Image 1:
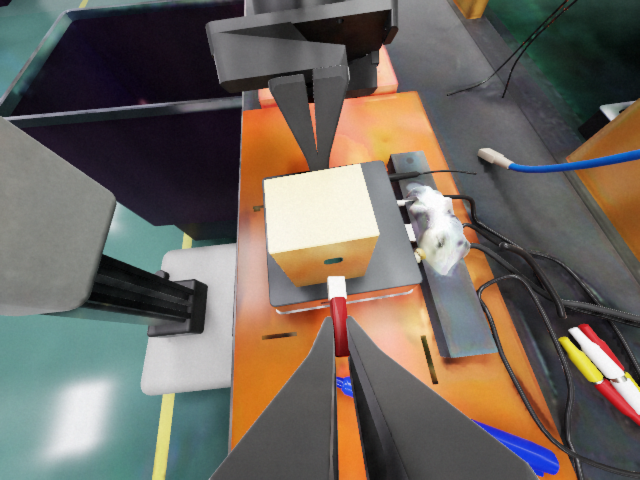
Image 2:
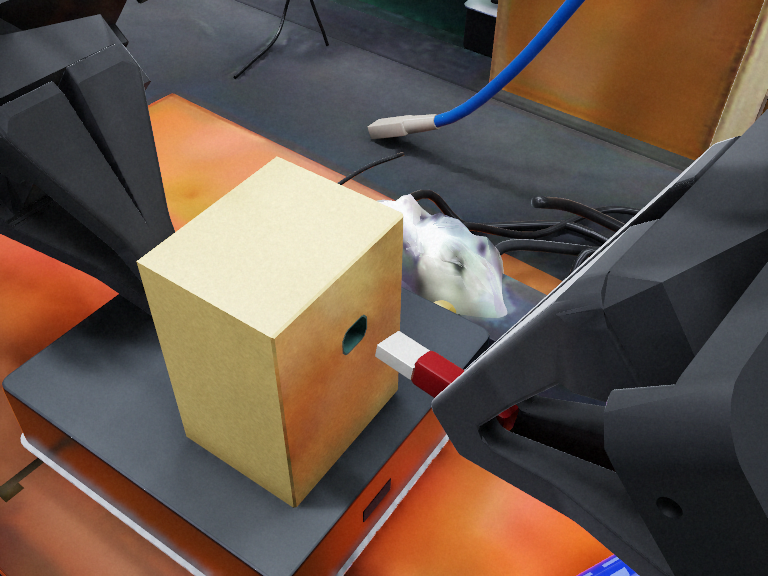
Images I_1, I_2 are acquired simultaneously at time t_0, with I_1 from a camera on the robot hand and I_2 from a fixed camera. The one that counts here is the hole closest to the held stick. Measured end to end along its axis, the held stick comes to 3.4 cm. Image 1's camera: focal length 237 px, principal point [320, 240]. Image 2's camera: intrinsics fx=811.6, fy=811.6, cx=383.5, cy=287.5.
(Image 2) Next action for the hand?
Tilt the held stick's back end 5° toward the top of the picture and 3° away from the viewer, pivoting on its leading end. Move the held stick 2 mm toward the bottom of the picture and 3 mm away from the viewer. Then push it straight in.

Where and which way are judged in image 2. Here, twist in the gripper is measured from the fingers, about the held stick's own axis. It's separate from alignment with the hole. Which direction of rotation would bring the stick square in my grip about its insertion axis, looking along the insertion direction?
Counterclockwise

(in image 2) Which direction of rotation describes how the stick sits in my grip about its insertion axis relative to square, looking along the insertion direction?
Clockwise
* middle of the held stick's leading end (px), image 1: [335, 277]
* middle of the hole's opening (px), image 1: [333, 261]
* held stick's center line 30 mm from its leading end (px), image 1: [341, 346]
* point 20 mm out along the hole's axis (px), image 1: [340, 300]
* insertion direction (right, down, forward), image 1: [-0.15, -0.90, 0.40]
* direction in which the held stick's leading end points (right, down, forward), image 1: [-0.05, -0.92, 0.39]
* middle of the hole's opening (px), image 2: [354, 335]
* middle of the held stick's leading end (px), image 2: [386, 343]
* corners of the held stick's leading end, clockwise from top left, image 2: [376, 344], [398, 330], [396, 342], [374, 356]
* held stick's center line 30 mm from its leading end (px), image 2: [494, 414]
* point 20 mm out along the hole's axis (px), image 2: [426, 373]
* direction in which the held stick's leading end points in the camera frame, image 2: [-0.76, -0.47, 0.45]
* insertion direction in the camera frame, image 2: [-0.82, -0.41, 0.40]
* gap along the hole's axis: 9 mm
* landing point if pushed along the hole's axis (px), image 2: [353, 325]
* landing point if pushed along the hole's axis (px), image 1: [332, 258]
